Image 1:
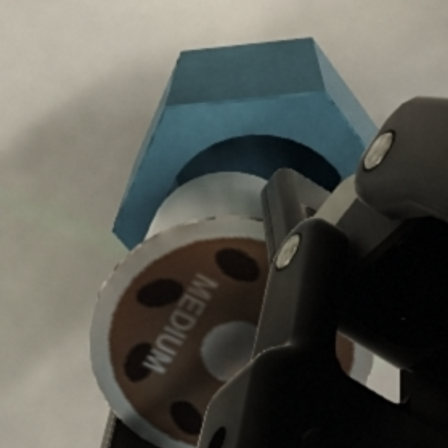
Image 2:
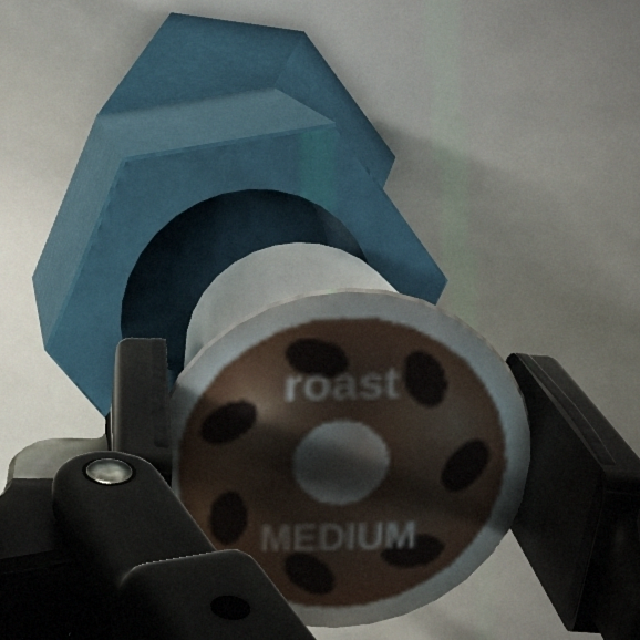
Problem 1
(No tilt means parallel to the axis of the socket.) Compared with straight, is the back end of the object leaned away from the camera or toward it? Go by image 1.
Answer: Toward the camera
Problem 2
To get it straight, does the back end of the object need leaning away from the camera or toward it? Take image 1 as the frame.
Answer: Away from the camera
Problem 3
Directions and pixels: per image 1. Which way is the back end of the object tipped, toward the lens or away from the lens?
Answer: Toward the lens
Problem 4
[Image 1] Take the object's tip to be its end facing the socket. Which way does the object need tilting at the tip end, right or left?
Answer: Right
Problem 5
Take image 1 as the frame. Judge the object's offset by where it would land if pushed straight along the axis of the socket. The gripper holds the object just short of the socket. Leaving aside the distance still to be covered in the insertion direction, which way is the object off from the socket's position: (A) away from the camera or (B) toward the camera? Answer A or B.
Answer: A
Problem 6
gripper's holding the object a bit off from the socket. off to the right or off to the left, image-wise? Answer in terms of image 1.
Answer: to the left
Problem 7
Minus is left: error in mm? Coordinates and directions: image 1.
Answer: -6.9 mm
